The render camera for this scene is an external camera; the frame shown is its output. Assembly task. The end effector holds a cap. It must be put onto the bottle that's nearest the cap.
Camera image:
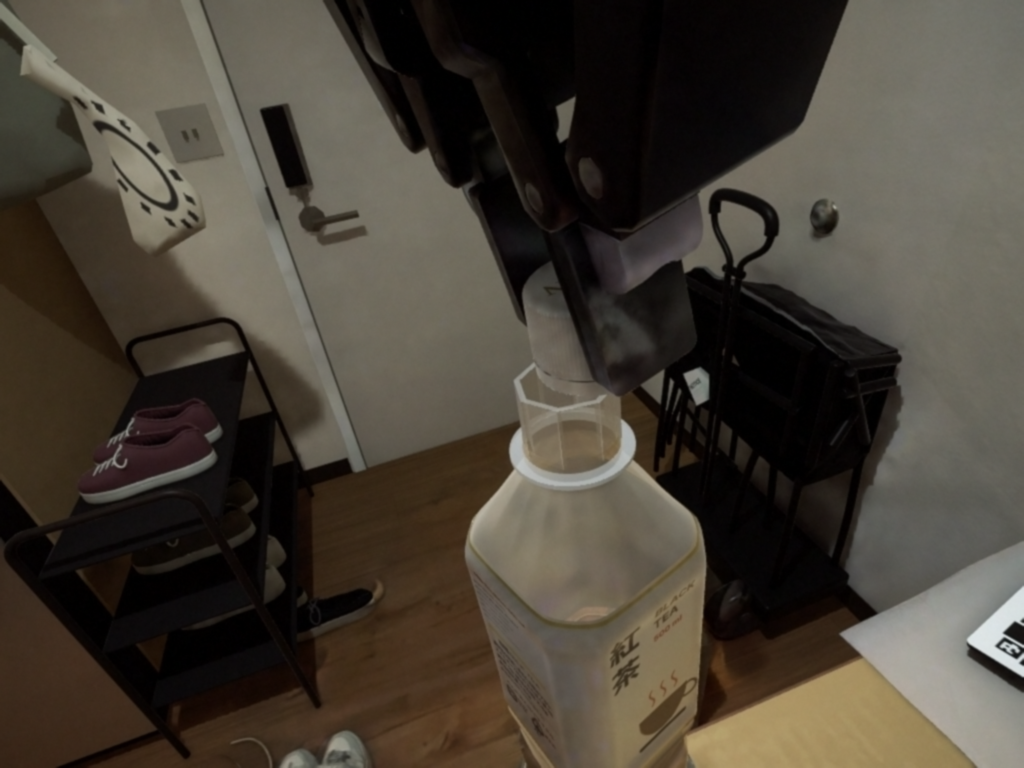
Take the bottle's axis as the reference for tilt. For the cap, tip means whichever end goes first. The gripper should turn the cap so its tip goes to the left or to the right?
So the tip goes to the left.
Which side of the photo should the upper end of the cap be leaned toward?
The right.
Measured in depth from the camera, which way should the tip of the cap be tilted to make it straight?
Toward the camera
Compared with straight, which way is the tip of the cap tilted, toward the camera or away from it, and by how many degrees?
Away from the camera, 4°
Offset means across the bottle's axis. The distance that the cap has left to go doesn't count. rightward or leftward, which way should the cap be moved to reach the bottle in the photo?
leftward
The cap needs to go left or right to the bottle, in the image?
Left
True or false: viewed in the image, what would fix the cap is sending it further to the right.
False
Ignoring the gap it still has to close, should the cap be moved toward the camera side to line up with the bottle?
Yes
